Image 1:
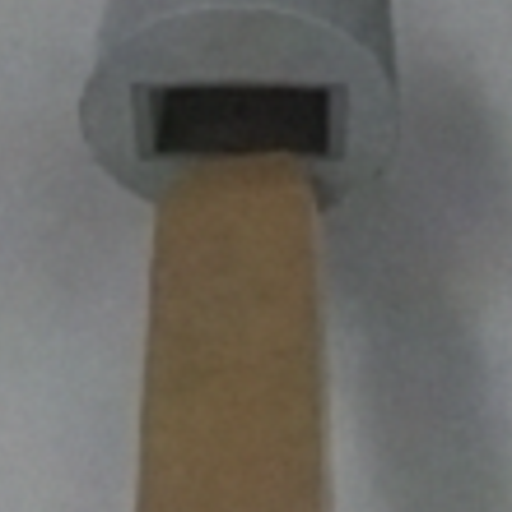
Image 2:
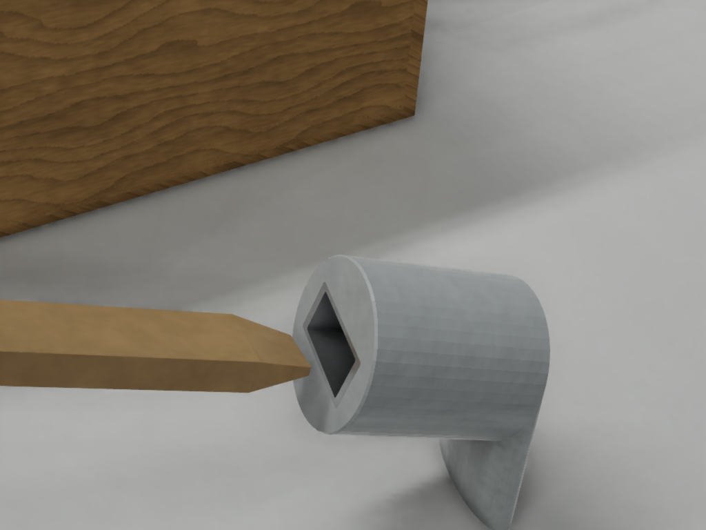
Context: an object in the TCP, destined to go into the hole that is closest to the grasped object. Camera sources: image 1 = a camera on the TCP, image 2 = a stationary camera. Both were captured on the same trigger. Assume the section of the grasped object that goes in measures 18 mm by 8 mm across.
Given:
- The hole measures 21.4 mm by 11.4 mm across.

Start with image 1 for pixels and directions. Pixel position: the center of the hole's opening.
x=240, y=120

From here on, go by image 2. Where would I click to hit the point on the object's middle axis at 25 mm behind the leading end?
x=190, y=350

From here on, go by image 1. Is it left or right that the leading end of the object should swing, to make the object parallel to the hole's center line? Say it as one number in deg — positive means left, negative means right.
-1

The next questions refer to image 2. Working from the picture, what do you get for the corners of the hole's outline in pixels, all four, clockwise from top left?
x=325, y=290, x=355, y=360, x=335, y=398, x=306, y=328

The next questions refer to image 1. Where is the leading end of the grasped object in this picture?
x=239, y=163

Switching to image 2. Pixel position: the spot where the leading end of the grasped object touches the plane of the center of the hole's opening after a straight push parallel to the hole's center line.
x=323, y=357

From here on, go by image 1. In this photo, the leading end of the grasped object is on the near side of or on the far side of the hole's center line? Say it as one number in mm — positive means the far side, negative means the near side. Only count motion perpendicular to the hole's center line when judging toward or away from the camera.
3.9

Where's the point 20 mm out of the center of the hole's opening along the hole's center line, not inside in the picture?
x=234, y=194

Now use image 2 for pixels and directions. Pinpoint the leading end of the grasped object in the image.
x=300, y=355

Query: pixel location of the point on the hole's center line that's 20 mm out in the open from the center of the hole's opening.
x=244, y=337

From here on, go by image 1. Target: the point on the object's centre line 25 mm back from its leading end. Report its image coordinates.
x=238, y=265

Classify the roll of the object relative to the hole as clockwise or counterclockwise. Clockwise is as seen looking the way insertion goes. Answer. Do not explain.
counterclockwise

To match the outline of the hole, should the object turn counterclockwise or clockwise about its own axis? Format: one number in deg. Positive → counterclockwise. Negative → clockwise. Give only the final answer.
-11

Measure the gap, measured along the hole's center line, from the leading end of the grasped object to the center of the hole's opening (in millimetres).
5.6

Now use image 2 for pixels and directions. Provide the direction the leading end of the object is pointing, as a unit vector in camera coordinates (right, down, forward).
[0.87, 0.08, 0.49]

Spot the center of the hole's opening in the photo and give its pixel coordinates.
x=330, y=343

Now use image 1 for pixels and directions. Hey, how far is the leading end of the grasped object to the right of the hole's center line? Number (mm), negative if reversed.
0.3

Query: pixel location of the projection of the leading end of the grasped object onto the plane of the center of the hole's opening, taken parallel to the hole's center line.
x=241, y=143

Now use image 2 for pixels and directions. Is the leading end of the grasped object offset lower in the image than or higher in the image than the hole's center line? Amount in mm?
2.9 mm lower

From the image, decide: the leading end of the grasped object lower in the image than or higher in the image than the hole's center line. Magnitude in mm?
2.9 mm lower

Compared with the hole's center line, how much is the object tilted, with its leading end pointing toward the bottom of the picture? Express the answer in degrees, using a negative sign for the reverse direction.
-1
